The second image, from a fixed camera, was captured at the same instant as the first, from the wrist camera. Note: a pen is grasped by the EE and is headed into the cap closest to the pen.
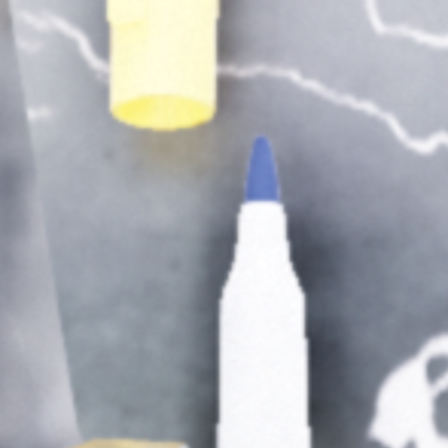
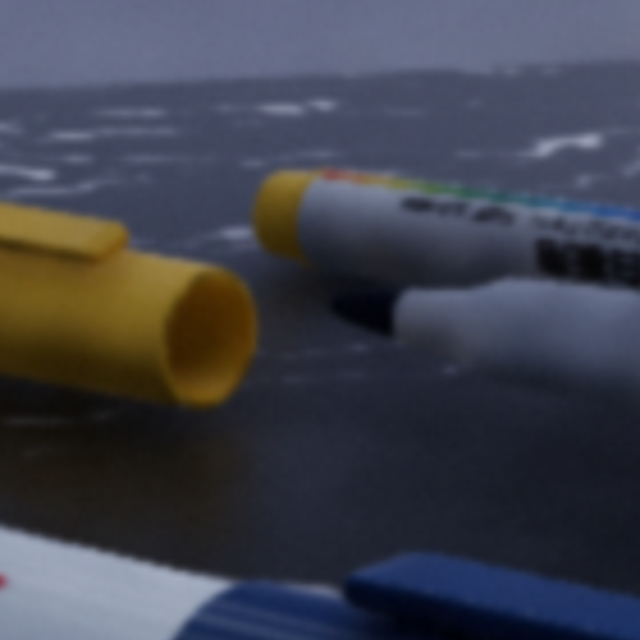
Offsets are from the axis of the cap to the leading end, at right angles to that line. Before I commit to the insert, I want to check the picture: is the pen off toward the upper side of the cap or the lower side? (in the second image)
It's off toward the upper side in the picture.

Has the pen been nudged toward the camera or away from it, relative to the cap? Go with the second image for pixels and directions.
Away from it

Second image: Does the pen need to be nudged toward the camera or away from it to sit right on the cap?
Toward it

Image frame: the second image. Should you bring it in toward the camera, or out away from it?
In toward the camera
